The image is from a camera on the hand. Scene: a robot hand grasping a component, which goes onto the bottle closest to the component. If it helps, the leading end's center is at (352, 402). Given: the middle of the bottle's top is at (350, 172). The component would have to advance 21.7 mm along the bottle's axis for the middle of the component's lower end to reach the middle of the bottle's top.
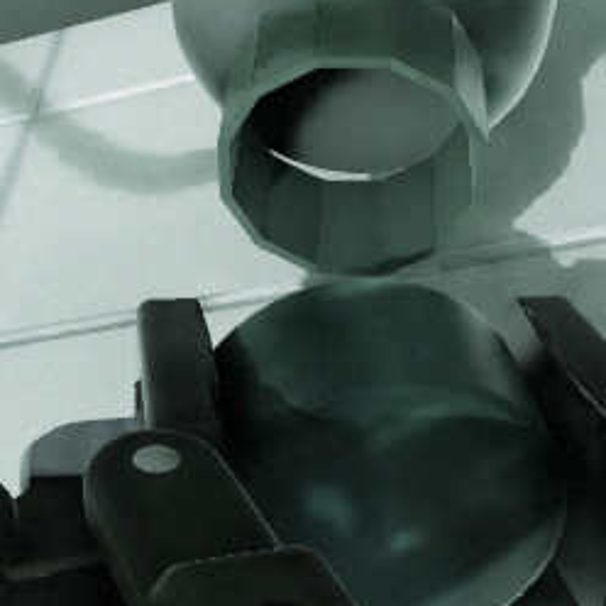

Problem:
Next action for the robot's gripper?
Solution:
Swing the component's rear end 11° left and 9° farther from the camera, pivoting on its leading end. Move the component 0.1 cm left and 1.8 cm closer to the camera. Then slide it straight on.
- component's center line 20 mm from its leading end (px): (386, 511)
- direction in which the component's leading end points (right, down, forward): [-0.01, -0.46, 0.89]
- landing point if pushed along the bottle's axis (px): (354, 286)
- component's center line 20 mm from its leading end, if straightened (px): (349, 533)
